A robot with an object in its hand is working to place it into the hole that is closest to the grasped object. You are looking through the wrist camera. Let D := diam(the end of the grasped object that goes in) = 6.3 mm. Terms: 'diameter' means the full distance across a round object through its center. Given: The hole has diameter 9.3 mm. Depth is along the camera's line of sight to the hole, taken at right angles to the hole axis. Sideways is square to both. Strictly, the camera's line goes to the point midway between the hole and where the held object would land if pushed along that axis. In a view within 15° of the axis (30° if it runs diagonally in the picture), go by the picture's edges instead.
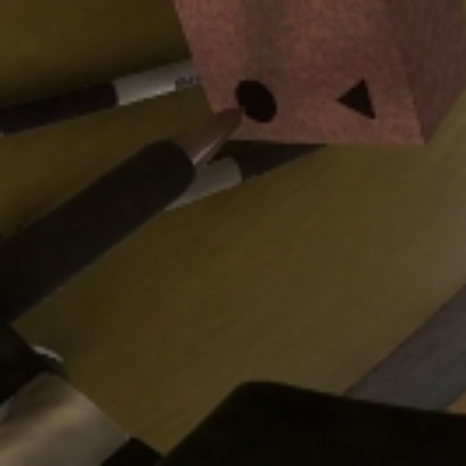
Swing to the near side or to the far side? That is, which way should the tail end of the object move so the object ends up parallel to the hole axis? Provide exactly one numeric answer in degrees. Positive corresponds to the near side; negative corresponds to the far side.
1
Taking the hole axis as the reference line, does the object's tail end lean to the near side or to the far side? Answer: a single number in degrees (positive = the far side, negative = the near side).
1
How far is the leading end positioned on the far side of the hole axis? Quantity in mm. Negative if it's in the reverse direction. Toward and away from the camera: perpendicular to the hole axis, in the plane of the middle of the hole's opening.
-1.8
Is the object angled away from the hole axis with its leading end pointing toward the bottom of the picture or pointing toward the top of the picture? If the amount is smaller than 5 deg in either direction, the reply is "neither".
neither
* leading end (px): (243, 107)
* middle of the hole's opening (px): (255, 101)
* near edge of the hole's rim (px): (269, 90)
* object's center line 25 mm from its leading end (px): (147, 183)
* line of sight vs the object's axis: 50 deg
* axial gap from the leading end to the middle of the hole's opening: 4.8 mm
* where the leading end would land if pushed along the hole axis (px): (259, 95)
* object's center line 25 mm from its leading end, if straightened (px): (147, 181)
